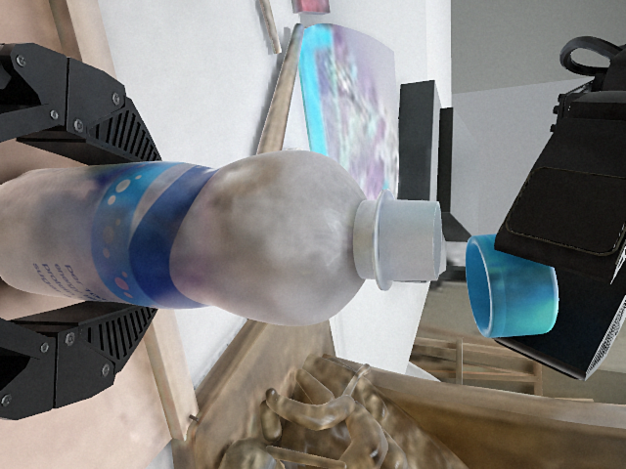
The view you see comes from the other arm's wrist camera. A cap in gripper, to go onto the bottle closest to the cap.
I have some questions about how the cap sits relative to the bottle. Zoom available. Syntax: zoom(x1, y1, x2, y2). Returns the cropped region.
zoom(316, 140, 626, 450)
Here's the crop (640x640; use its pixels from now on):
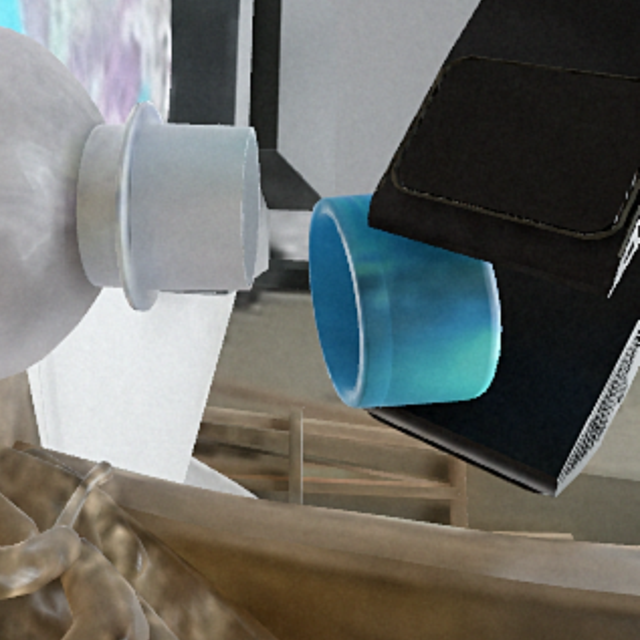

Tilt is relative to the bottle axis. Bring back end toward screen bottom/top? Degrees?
Toward screen bottom, 7.8°

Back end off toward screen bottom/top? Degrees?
Toward screen top, 7.8°

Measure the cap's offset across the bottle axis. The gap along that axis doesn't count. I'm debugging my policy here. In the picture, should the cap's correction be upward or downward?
Upward

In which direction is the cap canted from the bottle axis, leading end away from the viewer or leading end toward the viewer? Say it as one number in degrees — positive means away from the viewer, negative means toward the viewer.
-13.5

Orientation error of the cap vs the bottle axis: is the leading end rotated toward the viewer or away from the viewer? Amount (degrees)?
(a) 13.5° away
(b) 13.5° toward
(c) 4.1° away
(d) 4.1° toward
b

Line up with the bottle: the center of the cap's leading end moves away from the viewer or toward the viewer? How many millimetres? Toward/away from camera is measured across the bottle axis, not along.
Hard to tell from this view: somewhere between 5 mm toward and 6 mm away. A closer look or another angle would help.
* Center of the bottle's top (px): (251,208)
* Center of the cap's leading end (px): (333,300)
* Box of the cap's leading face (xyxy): [307, 197, 364, 408]
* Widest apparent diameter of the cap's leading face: 212 px
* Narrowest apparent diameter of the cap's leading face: 48 px
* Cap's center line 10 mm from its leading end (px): (405,295)
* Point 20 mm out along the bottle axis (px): (399,212)
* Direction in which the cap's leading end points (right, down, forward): [-0.98, 0.10, 0.17]
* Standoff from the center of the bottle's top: 12 mm
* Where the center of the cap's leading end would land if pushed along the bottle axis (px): (251,295)
